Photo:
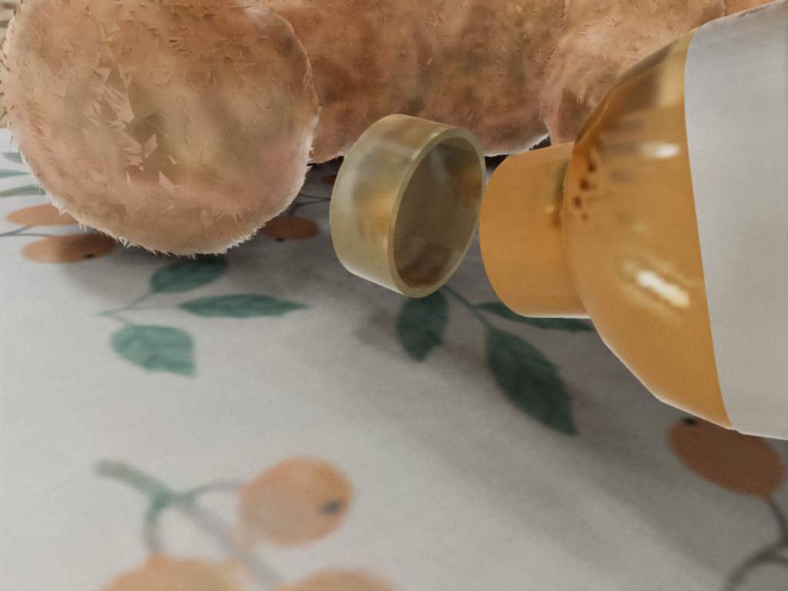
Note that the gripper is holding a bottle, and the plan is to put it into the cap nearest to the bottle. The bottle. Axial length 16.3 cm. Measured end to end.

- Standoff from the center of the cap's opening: 21.7 mm
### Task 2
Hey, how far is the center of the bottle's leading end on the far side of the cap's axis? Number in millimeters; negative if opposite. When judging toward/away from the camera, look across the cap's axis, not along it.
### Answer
1.5
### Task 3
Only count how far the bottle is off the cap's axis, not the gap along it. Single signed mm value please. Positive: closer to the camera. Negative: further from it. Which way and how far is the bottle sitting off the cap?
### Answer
-1.5
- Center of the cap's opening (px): [441, 216]
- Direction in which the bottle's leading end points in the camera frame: [-0.68, 0.01, 0.73]
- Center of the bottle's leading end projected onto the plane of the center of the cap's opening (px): [446, 208]
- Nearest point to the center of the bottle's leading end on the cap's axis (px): [525, 243]
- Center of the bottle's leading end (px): [531, 235]
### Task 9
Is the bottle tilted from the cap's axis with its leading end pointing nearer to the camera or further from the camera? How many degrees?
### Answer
Further, 16.0°
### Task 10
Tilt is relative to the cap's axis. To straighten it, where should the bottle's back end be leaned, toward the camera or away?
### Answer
It should be leaned away from the camera.
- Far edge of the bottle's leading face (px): [575, 242]
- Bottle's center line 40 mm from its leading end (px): [732, 216]
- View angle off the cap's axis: 60.8°
